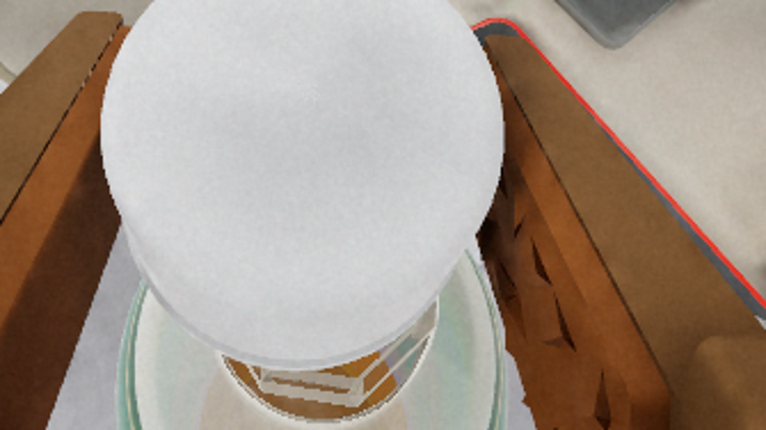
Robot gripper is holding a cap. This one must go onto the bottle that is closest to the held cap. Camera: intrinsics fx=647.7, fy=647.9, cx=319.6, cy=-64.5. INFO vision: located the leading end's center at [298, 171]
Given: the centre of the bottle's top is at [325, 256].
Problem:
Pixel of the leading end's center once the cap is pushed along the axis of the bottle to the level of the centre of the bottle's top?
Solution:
[296, 230]
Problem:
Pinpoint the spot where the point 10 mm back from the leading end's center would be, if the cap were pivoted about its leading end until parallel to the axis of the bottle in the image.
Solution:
[299, 120]
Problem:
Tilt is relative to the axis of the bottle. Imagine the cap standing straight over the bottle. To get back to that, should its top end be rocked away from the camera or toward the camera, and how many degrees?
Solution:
Away from the camera, 2 degrees.
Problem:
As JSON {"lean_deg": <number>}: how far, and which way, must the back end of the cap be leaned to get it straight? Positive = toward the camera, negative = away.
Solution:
{"lean_deg": -2}
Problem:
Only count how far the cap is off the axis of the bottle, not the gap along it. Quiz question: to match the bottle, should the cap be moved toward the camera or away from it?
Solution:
Toward it
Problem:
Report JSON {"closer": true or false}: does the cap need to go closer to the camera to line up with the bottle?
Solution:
{"closer": true}
